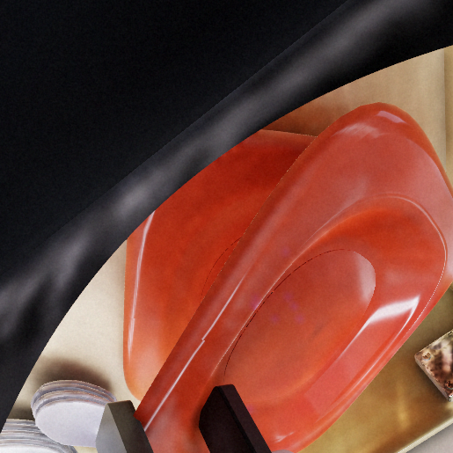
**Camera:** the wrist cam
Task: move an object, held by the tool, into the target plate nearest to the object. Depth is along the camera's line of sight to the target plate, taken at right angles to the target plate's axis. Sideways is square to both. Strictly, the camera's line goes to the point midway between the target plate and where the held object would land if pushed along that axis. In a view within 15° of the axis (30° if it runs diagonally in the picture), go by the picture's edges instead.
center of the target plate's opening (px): (285, 304)
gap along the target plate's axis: 34.6 mm
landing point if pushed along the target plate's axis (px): (269, 281)
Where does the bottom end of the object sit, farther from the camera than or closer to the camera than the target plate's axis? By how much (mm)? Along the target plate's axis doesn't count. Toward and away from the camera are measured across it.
closer, 21.5 mm
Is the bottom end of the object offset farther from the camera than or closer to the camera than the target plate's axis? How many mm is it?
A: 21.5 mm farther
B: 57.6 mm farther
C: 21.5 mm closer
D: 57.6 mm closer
C
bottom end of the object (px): (304, 333)
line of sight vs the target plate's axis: 53 degrees
